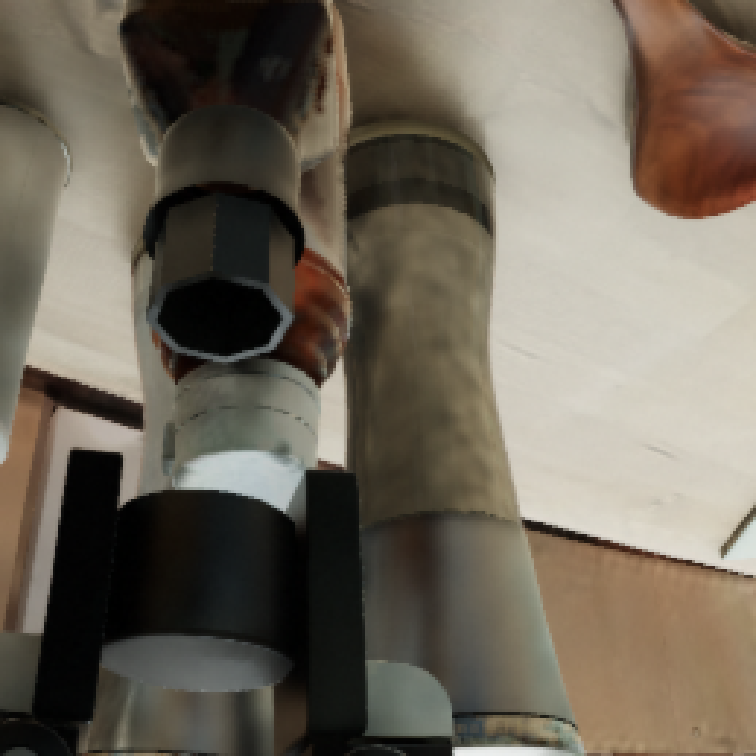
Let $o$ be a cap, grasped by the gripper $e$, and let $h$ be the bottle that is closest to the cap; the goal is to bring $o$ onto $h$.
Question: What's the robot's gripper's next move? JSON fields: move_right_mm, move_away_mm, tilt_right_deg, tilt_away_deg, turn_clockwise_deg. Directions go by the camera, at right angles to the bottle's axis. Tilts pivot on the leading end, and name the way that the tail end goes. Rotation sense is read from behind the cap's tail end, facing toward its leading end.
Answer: {"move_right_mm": -0.1, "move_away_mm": -12.0, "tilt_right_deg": 0, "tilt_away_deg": -1, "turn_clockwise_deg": 0}
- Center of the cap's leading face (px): (204, 530)
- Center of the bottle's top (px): (218, 319)
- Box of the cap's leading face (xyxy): [112, 488, 297, 566]
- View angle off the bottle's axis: 52°
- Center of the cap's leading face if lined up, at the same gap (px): (206, 491)
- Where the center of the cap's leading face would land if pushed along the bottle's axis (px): (216, 367)
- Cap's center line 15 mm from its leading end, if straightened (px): (196, 629)
